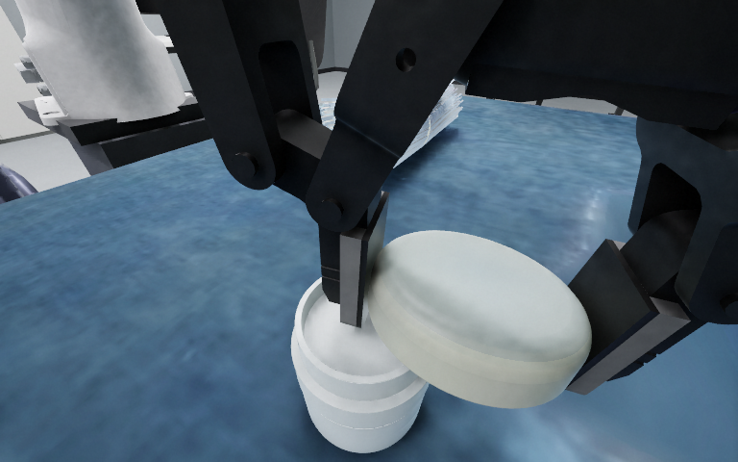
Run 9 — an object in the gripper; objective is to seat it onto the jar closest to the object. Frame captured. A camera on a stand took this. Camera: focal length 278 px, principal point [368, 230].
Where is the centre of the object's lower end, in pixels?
[462, 311]

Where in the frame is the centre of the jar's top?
[365, 312]

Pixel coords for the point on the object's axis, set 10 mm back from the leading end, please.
[472, 284]

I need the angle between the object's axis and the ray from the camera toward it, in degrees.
52.8°

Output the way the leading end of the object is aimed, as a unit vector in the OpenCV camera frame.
[-0.13, 0.88, 0.45]

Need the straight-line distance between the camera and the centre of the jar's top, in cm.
9.2 cm

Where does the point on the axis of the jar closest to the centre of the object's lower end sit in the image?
[365, 296]

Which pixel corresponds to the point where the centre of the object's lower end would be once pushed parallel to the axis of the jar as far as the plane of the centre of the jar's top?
[456, 327]

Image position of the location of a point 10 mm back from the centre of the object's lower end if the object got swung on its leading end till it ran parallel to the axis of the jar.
[470, 288]

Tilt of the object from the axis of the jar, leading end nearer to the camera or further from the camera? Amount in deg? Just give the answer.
Nearer, 11.1°

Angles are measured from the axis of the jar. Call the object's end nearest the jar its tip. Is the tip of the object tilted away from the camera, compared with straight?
No

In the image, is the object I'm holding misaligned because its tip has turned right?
No

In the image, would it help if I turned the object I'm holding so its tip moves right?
Yes

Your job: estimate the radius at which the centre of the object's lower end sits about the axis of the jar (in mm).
28.4 mm
